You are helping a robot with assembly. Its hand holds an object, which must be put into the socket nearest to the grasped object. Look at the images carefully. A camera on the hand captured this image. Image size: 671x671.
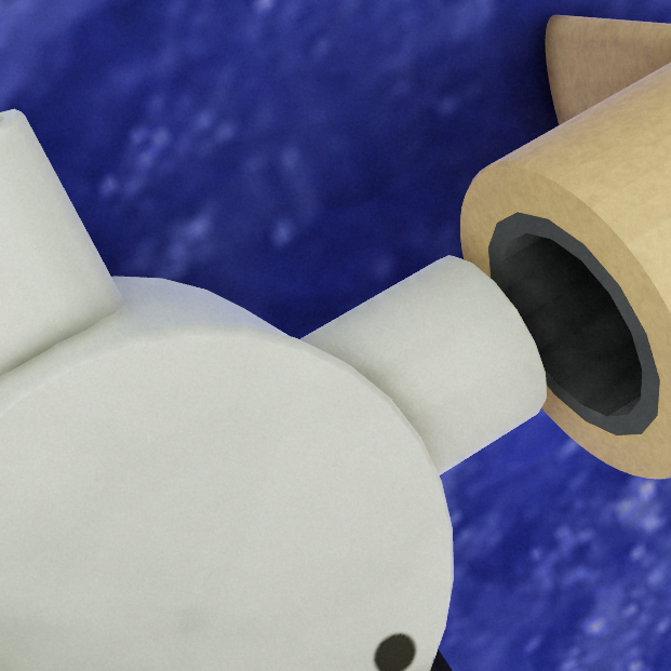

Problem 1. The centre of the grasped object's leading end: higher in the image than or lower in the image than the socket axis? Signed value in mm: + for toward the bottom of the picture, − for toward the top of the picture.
-4.3
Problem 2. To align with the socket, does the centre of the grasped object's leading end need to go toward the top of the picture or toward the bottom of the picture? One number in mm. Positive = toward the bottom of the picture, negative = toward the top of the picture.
4.3
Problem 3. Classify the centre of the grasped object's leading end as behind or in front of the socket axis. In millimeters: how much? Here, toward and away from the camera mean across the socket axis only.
14.1 mm behind
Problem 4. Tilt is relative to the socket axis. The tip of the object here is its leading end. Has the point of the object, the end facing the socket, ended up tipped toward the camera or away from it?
Toward the camera
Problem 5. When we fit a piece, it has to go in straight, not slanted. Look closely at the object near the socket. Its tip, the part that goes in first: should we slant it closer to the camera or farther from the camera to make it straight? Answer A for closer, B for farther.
B
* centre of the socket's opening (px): (567, 326)
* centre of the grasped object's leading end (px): (490, 334)
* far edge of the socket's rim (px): (529, 348)
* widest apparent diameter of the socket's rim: 207 px
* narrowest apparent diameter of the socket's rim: 95 px
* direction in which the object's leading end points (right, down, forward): [0.85, -0.50, 0.14]
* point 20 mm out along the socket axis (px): (435, 406)
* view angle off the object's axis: 69 degrees
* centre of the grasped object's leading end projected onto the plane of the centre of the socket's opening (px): (508, 323)
